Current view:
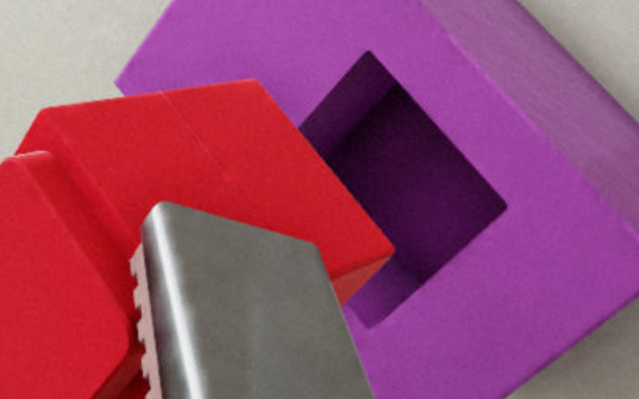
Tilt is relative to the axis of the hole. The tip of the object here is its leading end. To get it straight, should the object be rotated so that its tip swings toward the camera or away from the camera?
Away from the camera
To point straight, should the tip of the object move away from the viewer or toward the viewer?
away
